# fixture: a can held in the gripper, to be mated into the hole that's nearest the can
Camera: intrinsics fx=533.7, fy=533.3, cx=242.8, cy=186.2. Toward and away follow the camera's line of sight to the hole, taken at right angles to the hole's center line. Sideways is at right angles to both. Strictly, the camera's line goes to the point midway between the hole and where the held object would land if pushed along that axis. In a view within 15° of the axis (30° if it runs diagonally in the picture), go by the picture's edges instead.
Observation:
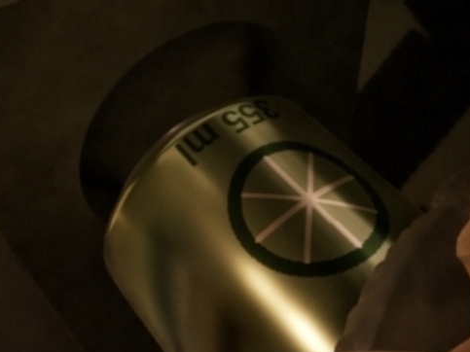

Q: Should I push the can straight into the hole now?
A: No. Tilt the can's rear end 3° left and 7° to the near side, pivoting on its leading end. Shift the can 8 mm right and 4 mm to the near side. Then guide it straight in.
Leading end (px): (194, 177)
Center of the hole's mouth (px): (203, 141)
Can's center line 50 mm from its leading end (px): (322, 317)
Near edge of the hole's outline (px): (140, 59)
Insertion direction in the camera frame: [-0.55, -0.63, 0.55]
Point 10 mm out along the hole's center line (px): (223, 163)
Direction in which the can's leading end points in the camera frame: [-0.62, -0.64, 0.45]
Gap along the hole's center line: 5 mm
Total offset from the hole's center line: 9 mm
